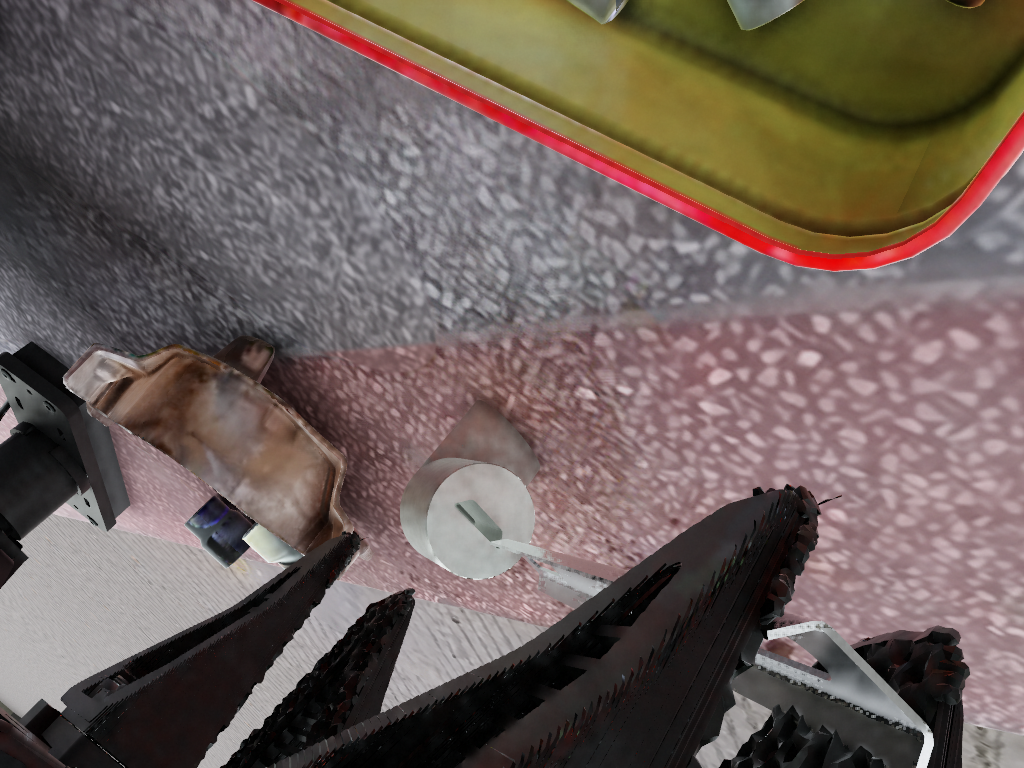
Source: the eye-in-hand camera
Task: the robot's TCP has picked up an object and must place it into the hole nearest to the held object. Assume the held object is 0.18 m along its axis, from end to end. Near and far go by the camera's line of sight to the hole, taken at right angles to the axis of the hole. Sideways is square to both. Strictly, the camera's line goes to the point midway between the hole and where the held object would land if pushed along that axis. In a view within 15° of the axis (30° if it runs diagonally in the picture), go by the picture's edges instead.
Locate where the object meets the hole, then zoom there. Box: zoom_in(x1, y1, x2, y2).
zoom_in(430, 380, 700, 650)
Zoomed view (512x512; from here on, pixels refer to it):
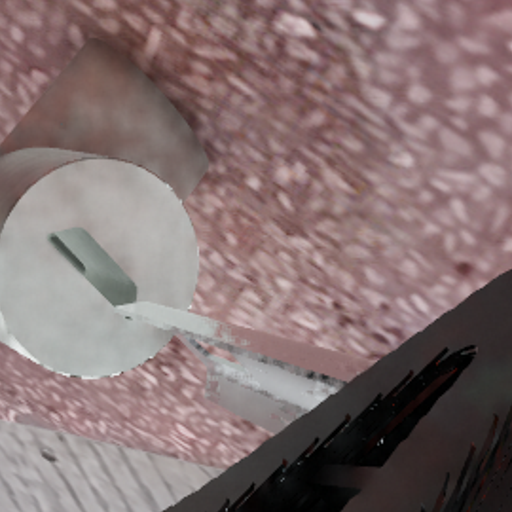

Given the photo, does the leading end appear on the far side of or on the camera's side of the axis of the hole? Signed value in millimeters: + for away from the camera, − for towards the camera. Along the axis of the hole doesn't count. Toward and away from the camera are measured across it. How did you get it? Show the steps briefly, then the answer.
Leading end at (170, 343), hole at (98, 267)
Gap along the axis ≈ 26.2 mm
Pushed straight in, it lands at (114, 319)
Its miss has a component of 33.7 px away from the camera
Scale that way ≈ 5.19 px/mm
Offset = 33.7 / 5.19 = 6.5 mm
=> 6.5

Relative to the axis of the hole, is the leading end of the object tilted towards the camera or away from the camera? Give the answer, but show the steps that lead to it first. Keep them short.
If it were straight, the object would be seen about 24° from end-on
It's seen about 11° from end-on
Its tail end leans 24 - 11 = 13° towards the camera, so its leading end points away from the camera
=> Away

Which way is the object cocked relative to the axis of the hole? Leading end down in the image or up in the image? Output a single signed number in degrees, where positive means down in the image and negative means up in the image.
1

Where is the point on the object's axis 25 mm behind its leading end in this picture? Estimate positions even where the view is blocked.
(200, 354)

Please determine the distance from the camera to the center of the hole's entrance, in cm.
28.0 cm

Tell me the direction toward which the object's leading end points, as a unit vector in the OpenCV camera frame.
[-0.17, 0.14, 0.97]

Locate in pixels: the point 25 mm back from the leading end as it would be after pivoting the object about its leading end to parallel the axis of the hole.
(233, 371)
